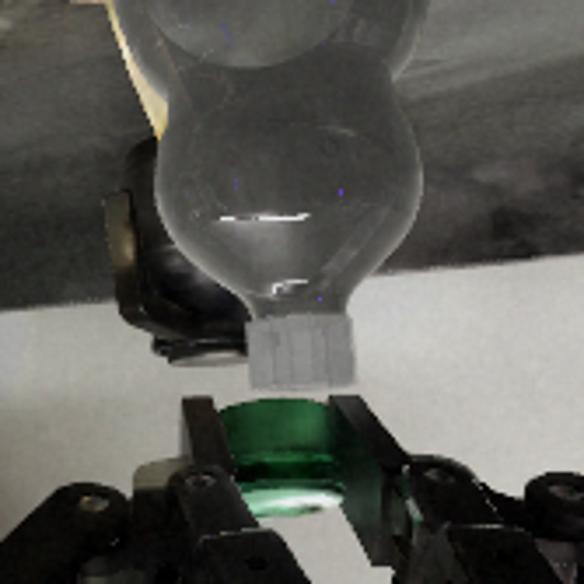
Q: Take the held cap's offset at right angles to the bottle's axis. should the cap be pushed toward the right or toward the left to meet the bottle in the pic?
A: toward the right
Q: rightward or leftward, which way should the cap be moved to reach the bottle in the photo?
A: rightward
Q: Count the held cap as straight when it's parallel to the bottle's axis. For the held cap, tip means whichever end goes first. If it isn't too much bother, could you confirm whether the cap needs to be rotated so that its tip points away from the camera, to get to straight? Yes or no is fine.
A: No
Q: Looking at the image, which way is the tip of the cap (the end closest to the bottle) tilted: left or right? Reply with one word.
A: left
